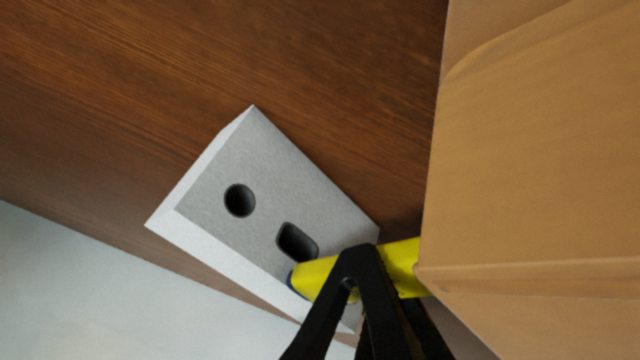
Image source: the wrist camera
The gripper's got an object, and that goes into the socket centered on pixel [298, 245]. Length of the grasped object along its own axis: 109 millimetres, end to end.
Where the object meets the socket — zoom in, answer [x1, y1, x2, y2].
[230, 120, 470, 360]
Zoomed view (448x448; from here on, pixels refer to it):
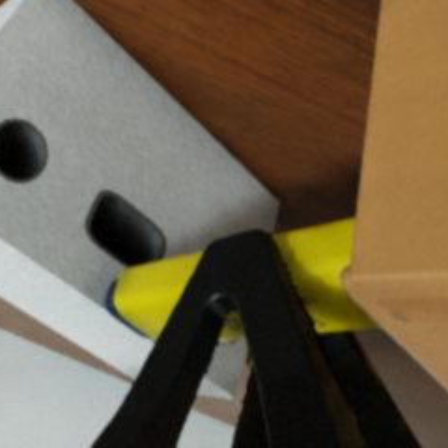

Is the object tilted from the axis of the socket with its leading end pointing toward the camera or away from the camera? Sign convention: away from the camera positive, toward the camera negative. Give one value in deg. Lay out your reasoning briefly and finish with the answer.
If it were straight, the object would be seen about 39° from end-on
It's seen about 45° from end-on
Its rear end leans 45 - 39 = 6° away from the camera, so its leading end points toward the camera
So: -6

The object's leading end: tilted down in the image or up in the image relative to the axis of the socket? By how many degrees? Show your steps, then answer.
Leading end at (128, 309)
50 mm back along its center line: (297, 284)
If it were straight, that would be at (287, 304)
The difference has a component of 18.2 px up in the image
At about 5.2 px/mm, that's 18.2 / 5.2 = 3.5 mm
Its rear end leans asin(3.5 / 50) = 4° that way, so its leading end points down in the image
So: down, 4°

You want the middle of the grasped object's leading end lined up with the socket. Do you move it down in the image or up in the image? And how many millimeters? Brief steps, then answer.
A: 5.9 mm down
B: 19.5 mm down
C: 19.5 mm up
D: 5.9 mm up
Leading end at (128, 309), socket at (128, 234)
Gap along the axis ≈ 4.6 mm
Pushed straight in, it lands at (117, 310)
Its miss has a component of 73.7 px down in the image
Scale that way ≈ 3.77 px/mm
Offset = 73.7 / 3.77 = 19.5 mm
So: C

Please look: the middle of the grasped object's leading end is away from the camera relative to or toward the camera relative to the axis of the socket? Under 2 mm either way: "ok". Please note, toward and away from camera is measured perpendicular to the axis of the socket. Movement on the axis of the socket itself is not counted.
toward

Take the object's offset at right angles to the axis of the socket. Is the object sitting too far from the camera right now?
No
